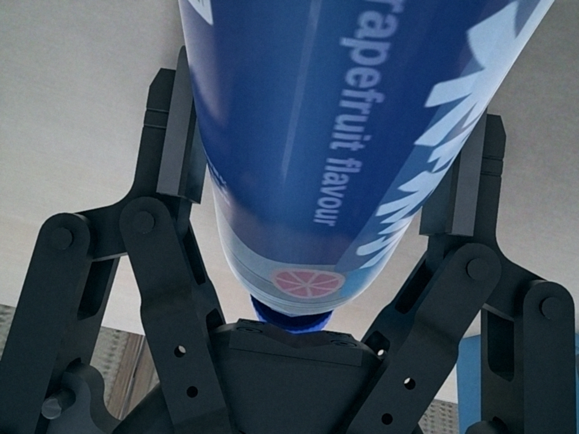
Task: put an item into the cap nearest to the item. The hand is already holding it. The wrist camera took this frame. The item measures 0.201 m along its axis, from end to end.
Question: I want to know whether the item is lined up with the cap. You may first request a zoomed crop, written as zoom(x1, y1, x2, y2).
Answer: zoom(180, 50, 500, 370)
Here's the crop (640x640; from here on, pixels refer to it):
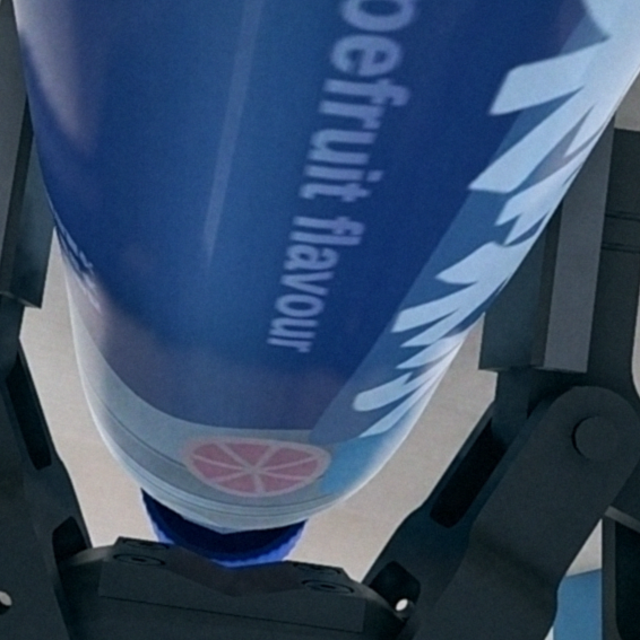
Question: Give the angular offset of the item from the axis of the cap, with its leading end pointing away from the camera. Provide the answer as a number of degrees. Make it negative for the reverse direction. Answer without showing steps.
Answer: 1
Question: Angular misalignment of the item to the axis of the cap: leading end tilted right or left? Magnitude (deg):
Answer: 3° left
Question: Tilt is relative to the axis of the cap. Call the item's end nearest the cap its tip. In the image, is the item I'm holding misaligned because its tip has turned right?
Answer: No
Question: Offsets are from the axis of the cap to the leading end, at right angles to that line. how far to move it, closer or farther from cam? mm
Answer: closer, 3.0 mm
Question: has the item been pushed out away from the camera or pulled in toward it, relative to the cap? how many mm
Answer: pushed out away from the camera, 3.0 mm
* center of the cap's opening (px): [229, 475]
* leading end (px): [230, 458]
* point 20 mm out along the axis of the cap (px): [230, 439]
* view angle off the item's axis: 22°
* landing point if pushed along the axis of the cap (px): [230, 463]
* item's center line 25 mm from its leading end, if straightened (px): [232, 411]
